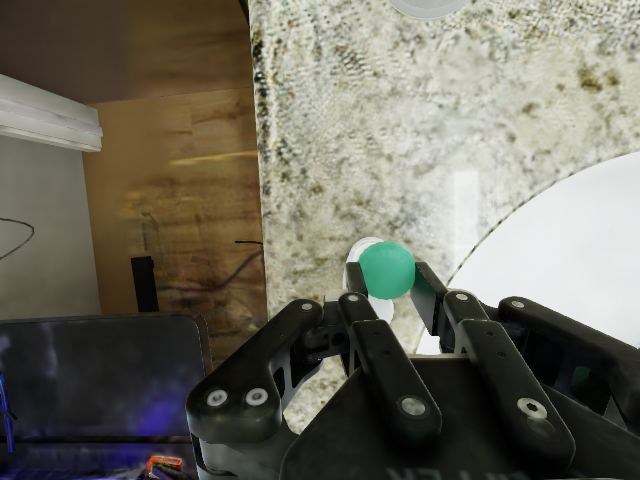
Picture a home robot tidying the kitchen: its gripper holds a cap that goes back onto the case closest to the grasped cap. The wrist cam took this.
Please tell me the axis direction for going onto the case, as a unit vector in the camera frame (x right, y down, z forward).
[0.13, -0.11, 0.99]
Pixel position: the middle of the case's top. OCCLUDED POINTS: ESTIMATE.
(371, 261)
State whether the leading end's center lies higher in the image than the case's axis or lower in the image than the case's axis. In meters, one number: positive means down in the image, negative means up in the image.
-0.0016
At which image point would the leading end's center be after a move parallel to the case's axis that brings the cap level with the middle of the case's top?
(381, 259)
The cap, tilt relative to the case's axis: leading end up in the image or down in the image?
Up
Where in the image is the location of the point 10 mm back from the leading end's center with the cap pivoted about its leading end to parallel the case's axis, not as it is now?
(386, 272)
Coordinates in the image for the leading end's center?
(385, 268)
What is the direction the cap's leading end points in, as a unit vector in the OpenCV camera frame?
[0.07, -0.31, 0.95]
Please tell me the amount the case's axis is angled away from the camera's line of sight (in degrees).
10 deg
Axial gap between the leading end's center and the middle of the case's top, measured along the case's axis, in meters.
Hard to tell from nearly end-on: probably 0.0130 to 0.0340 m. A look from the side would settle it.
